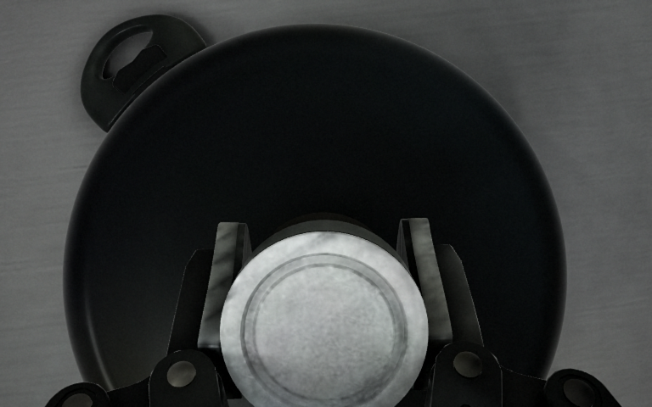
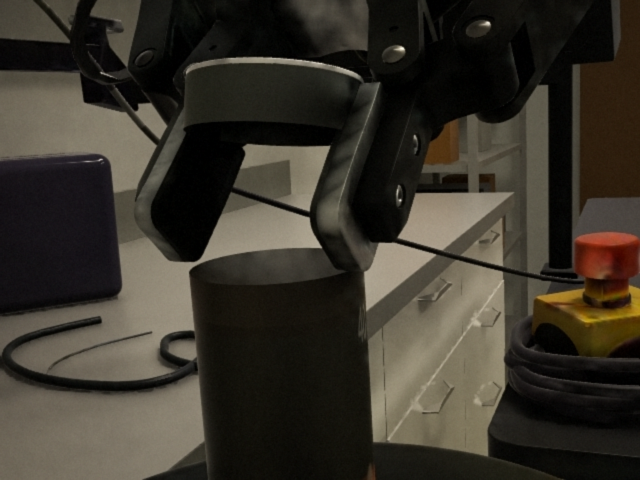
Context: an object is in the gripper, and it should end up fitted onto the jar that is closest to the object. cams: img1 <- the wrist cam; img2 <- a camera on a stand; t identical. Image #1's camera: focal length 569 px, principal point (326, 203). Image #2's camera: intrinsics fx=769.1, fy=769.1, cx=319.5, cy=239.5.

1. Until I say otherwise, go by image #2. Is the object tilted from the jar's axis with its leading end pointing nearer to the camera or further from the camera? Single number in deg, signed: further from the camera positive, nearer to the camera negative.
-9
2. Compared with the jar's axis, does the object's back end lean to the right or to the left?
Right
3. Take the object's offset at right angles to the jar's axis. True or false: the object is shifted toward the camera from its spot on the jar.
False
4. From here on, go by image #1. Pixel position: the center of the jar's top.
(323, 287)
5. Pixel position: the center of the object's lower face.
(324, 312)
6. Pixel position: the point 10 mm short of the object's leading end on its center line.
(324, 329)
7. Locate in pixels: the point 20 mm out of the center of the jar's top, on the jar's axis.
(323, 296)
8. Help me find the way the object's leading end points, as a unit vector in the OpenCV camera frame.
[0.00, -0.14, 0.99]
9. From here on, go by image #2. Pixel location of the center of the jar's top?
(276, 263)
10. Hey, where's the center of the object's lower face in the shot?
(273, 135)
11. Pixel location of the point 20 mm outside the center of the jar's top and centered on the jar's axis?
(271, 177)
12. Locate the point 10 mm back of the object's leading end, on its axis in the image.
(274, 91)
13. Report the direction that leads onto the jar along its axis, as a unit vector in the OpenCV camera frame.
[0.05, 0.98, 0.17]
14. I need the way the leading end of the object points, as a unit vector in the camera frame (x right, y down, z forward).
[-0.04, 1.00, 0.00]
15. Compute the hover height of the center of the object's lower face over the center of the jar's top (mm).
29.4 mm
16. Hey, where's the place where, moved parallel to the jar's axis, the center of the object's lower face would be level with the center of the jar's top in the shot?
(280, 261)
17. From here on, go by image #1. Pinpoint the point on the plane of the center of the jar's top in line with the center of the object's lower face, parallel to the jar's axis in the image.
(324, 297)
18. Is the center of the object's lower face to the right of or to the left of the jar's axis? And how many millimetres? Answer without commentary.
Right, 0.4 mm
